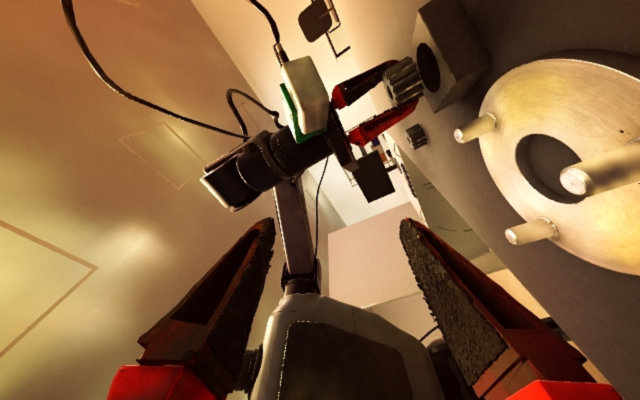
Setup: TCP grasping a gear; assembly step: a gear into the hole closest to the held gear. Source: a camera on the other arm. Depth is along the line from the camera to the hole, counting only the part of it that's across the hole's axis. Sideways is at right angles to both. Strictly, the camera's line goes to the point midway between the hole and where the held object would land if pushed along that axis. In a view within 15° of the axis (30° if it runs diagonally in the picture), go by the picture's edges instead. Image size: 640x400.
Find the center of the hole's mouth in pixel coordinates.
[427, 69]

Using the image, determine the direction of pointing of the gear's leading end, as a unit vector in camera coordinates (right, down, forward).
[0.86, -0.40, -0.31]

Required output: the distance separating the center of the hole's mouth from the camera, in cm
23.8 cm

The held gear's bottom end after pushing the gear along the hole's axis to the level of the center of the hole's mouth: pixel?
[423, 73]

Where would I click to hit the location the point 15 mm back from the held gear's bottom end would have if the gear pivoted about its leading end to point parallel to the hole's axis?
[400, 87]

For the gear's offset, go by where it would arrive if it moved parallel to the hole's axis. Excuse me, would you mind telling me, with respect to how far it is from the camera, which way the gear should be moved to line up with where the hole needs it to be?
Nearer the camera

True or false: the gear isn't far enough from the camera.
False

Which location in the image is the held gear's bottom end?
[414, 78]

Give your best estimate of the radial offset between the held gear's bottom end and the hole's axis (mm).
12.8 mm
